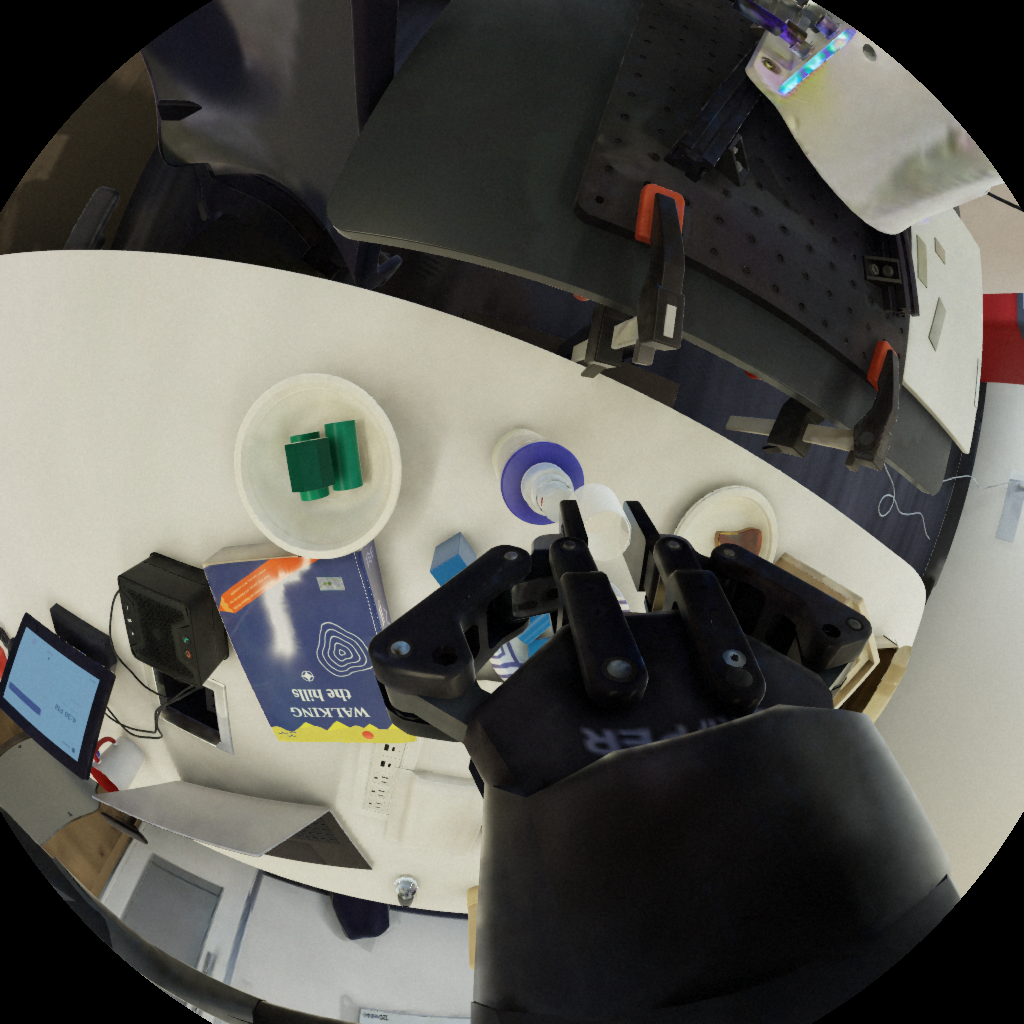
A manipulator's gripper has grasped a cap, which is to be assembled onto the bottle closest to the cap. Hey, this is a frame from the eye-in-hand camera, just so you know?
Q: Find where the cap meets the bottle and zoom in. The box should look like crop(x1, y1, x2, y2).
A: crop(490, 430, 640, 580)
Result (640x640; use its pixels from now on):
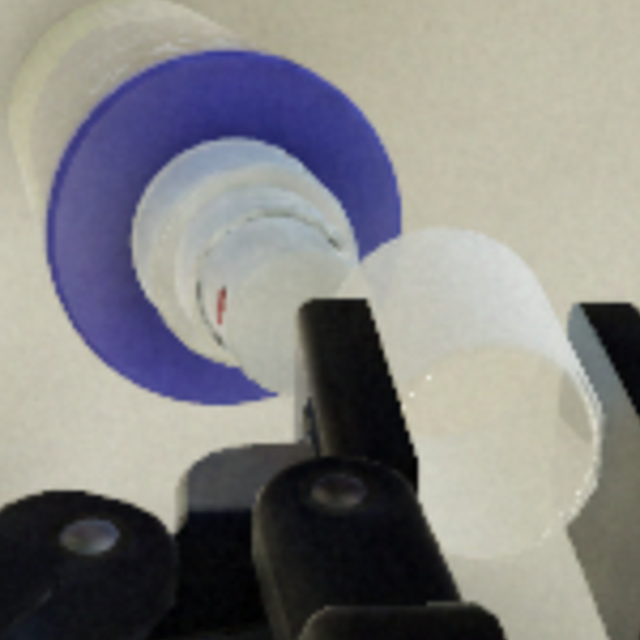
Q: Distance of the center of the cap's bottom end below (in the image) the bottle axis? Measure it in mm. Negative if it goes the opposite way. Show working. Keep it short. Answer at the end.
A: Leading end at [438, 338], bottle at [303, 323]
Gap along the axis ≈ 10.5 mm
Pushed straight on, it lands at [413, 314]
Its miss has a component of 7.2 px toward the top of the picture
Scale that way ≈ 8.67 px/mm
Offset = 7.2 / 8.67 = 0.8 mm
Answer: -0.8
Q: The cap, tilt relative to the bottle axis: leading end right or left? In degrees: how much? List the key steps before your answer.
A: Leading end at [438, 338]
30 mm back along its center line: [490, 448]
If it were straight, that would be at [526, 422]
The difference has a component of 33.7 px left
At about 10.36 px/mm, that's 33.7 / 10.36 = 3.3 mm
Its tail end leans asin(3.3 / 30) = 6° that way, so its leading end points right
Answer: 6 deg right
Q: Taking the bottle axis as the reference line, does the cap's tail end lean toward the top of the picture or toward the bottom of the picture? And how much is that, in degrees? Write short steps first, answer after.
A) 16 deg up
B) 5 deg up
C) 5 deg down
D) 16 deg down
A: Leading end at [438, 338]
30 mm back along its center line: [490, 448]
If it were straight, that would be at [526, 422]
The difference has a component of 25.1 px toward the bottom of the picture
At about 10.48 px/mm, that's 25.1 / 10.48 = 2.4 mm
Its tail end leans asin(2.4 / 30) = 5° that way, so its leading end points toward the top of the picture
Answer: C
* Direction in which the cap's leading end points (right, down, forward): [0.03, -0.34, 0.94]
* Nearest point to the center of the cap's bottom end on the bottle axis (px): [323, 348]
